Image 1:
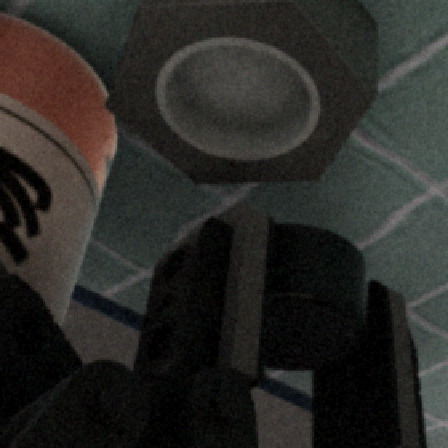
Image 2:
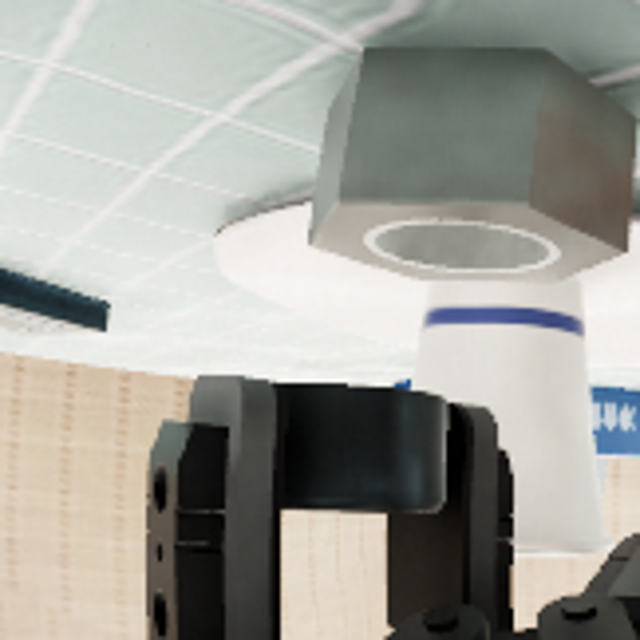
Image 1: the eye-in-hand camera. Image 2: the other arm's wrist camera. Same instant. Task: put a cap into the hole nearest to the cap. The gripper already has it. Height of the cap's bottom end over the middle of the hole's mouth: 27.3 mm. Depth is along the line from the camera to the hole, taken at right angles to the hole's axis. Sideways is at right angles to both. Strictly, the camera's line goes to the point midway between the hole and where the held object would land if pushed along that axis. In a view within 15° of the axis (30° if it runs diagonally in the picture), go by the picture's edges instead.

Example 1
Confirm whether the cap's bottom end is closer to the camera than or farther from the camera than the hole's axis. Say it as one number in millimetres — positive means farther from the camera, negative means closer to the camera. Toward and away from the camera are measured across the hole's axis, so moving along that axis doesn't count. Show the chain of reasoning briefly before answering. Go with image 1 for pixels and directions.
Image 1: leading end at (294, 268), hole at (238, 103)
Image 2: leading end at (347, 393), hole at (461, 249)
Let g be the gap along the axis, d the offset away from image 1's camera, and s the offset to the right in image 1
s ≈ 16.3 mm
In image 1 it looks 31.7 mm out along the axis: 0.68 g + 0.73 d - 0.05 s = 31.7
In image 2 it looks 21.7 mm out along the axis: 0.97 g - 0.25 d = 21.7
Solving: g = 27.3 mm, d = 19.1 mm
So: 19.1
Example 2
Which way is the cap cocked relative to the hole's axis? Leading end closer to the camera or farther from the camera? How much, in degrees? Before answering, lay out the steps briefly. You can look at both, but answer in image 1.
If it were straight, the cap would be seen about 55° from end-on
It's seen about 55° from end-on
Its rear end leans 55 - 55 = 0°
So: 0 deg
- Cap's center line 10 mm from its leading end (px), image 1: (291, 308)
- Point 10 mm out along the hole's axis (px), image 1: (232, 136)
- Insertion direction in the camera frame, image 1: [0.04, -0.74, 0.67]
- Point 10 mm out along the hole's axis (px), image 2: (457, 306)
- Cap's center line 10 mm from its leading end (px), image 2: (345, 463)
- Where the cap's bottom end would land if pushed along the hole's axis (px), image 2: (364, 209)
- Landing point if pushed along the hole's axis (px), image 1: (303, 172)
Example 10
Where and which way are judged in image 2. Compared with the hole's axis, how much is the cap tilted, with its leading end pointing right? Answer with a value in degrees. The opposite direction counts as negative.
0
